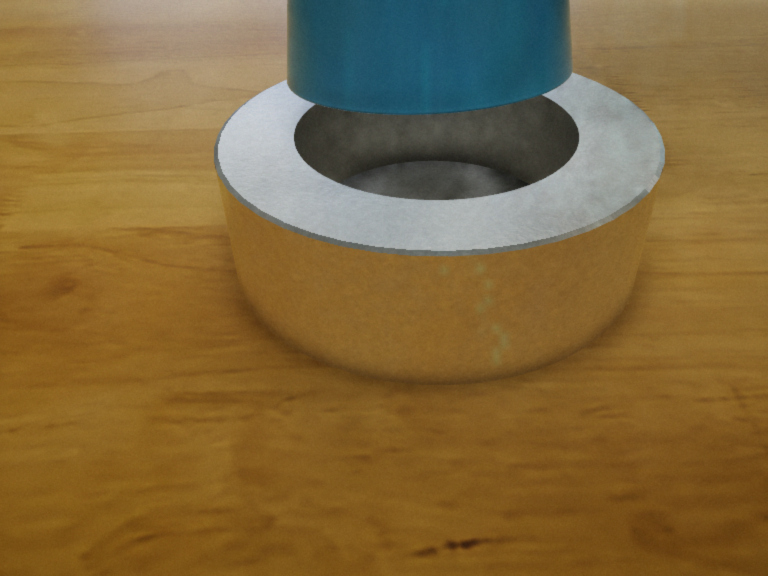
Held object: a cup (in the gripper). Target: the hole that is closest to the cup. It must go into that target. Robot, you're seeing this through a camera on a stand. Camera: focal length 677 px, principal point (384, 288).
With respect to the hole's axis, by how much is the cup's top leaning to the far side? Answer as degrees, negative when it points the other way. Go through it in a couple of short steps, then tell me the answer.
If it were straight, the cup would be seen about 69° from end-on
It's seen about 75° from end-on
Its top leans 75 - 69 = 6° to the far side, so its lower end points to the near side
=> +6
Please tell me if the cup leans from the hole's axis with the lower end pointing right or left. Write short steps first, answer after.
Lower end at (427, 70)
10 mm back along its center line: (426, 32)
If it were straight, that would be at (428, 33)
The difference has a component of 1.3 px left
At about 3.73 px/mm, that's 1.3 / 3.73 = 0.3 mm
Its top leans asin(0.3 / 10) = 2° that way, so its lower end points right
=> Right
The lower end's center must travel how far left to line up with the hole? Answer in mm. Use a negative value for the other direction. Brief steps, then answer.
Lower end at (427, 70), hole at (434, 127)
Gap along the axis ≈ 14.5 mm
Pushed straight in, it lands at (427, 119)
Its miss has a component of 7.7 px left
Scale that way ≈ 3.49 px/mm
Offset = 7.7 / 3.49 = 2.2 mm
=> -2.2
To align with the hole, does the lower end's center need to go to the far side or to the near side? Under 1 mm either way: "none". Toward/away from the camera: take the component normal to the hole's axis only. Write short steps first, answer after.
Lower end at (427, 70), hole at (434, 127)
Gap along the axis ≈ 14.5 mm
Pushed straight in, it lands at (427, 119)
Its miss has a component of 7.7 px to the far side
Scale that way ≈ 1.5 px/mm
Offset = 7.7 / 1.5 = 5.1 mm
=> Near side
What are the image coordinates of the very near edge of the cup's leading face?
(425, 115)
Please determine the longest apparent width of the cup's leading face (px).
285
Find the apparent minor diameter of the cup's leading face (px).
76
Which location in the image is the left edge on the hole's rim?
(295, 127)
